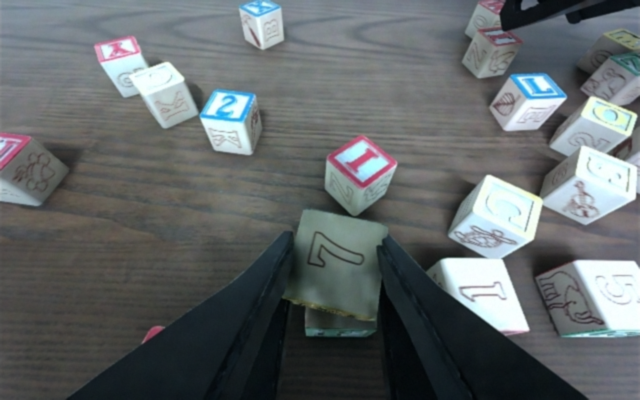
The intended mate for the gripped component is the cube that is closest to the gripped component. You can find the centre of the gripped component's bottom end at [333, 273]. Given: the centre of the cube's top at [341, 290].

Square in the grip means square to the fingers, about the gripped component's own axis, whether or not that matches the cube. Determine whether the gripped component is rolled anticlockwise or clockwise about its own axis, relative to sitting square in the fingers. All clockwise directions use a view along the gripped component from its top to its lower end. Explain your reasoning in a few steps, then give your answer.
Across its lower end, its midline runs from [299, 265] to [368, 281]
Square in the fingers, that would run from [298, 272] to [368, 275]
So it's rolled about 11° clockwise
So: Clockwise
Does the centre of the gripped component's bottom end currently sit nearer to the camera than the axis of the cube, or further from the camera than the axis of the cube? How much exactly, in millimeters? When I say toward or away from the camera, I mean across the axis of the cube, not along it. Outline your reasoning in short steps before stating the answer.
Lower end at [333, 273], cube at [341, 290]
Gap along the axis ≈ 4.1 mm
Pushed straight on, it lands at [333, 276]
Its miss has a component of 10.2 px further from the camera
Scale that way ≈ 2.32 px/mm
Offset = 10.2 / 2.32 = 4.4 mm
So: 4.4 mm further
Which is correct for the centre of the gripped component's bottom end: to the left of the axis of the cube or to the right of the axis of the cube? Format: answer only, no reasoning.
Left
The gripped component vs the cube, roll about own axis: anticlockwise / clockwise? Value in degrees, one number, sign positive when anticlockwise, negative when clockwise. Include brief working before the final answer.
Across its lower end, its midline runs from [299, 265] to [368, 281]
Matched to the cube, that would run from [298, 273] to [368, 274]
So it's rolled about 12° clockwise
So: -12
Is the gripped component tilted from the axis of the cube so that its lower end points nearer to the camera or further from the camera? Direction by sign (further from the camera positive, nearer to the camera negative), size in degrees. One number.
8
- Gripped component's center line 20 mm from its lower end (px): [335, 264]
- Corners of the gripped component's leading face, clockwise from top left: [308, 232], [373, 247], [362, 320], [290, 302]
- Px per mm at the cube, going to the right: 2.4
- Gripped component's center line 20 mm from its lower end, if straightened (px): [337, 256]
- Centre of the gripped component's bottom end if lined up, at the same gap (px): [342, 287]
